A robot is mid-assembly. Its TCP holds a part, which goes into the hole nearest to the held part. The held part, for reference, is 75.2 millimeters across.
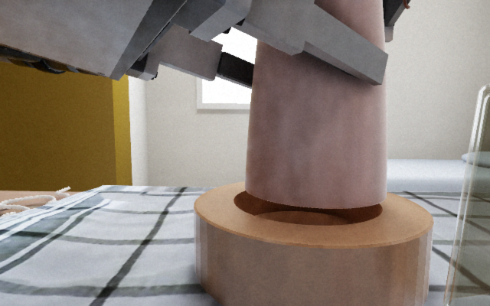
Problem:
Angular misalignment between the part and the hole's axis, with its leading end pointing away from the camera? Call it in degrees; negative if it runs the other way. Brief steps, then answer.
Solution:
If it were straight, the part would be seen about 77° from end-on
It's seen about 78° from end-on
Its back end leans 78 - 77 = 1° away from the camera, so its leading end points toward the camera
Answer: -1
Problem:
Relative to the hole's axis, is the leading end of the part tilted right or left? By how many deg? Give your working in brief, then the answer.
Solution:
Leading end at [311, 190]
50 mm back along its center line: [315, 99]
If it were straight, that would be at [314, 99]
The difference has a component of 0.6 px right
At about 1.9 px/mm, that's 0.6 / 1.9 = 0.3 mm
Its back end leans asin(0.3 / 50) = 0° that way
Answer: 0°
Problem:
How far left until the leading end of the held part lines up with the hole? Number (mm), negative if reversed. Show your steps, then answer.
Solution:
Leading end at [311, 190], hole at [304, 200]
Gap along the axis ≈ 5.6 mm
Pushed straight in, it lands at [311, 199]
Its miss has a component of 7.0 px right
Scale that way ≈ 1.83 px/mm
Offset = 7.0 / 1.83 = 3.8 mm
Answer: 3.8
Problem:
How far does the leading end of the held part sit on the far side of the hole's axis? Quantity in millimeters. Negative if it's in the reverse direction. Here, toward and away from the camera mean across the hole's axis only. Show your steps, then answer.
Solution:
Leading end at [311, 190], hole at [304, 200]
Gap along the axis ≈ 5.6 mm
Pushed straight in, it lands at [311, 199]
Its miss has a component of 0.7 px away from the camera
Scale that way ≈ 0.47 px/mm
Offset = 0.7 / 0.47 = 1.5 mm
Answer: 1.5
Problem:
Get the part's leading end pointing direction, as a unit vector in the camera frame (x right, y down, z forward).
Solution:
[-0.02, 1.00, 0.10]
